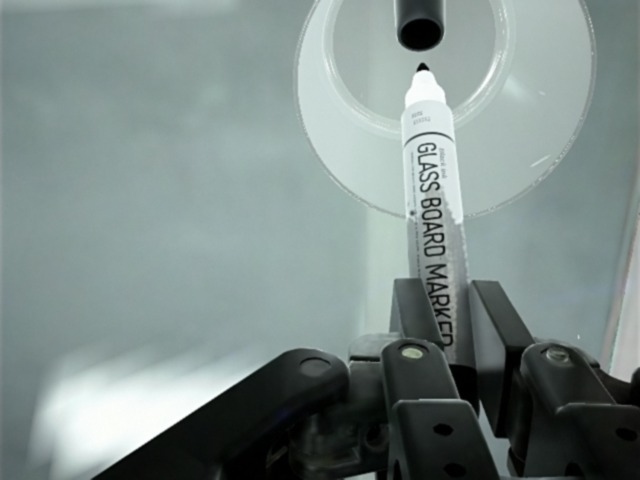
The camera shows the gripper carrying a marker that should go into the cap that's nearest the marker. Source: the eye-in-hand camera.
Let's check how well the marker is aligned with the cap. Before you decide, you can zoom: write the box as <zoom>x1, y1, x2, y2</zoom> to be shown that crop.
<zoom>370, 0, 530, 160</zoom>
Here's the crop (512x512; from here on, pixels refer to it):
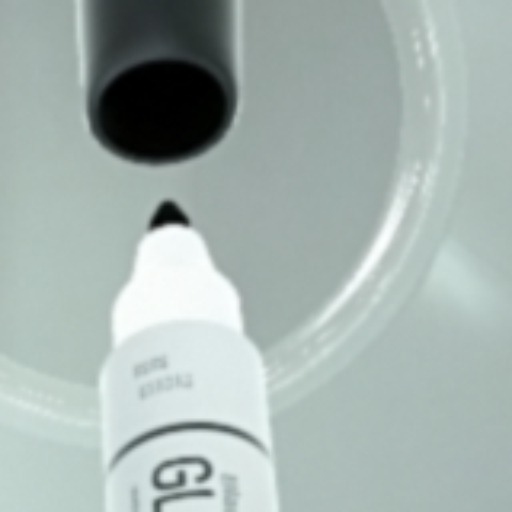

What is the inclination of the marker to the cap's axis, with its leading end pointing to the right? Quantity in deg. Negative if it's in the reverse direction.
-2

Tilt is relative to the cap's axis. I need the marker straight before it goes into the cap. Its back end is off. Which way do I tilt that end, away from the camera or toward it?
Away from the camera.

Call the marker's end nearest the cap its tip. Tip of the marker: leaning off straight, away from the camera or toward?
Away

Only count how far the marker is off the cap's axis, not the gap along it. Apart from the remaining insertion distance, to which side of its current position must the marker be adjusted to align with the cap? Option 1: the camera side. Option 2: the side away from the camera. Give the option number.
1

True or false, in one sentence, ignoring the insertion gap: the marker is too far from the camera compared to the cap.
True, it is too far from the camera.

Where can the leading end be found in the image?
[167, 204]

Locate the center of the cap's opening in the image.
[161, 110]

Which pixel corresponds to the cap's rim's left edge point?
[96, 115]

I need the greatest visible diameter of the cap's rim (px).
131

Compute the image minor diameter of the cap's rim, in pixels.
98

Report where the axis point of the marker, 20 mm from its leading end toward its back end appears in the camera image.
[178, 345]

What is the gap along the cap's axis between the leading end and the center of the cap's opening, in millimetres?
9.4

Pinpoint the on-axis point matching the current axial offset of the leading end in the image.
[164, 175]

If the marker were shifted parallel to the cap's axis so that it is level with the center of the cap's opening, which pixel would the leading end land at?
[165, 140]
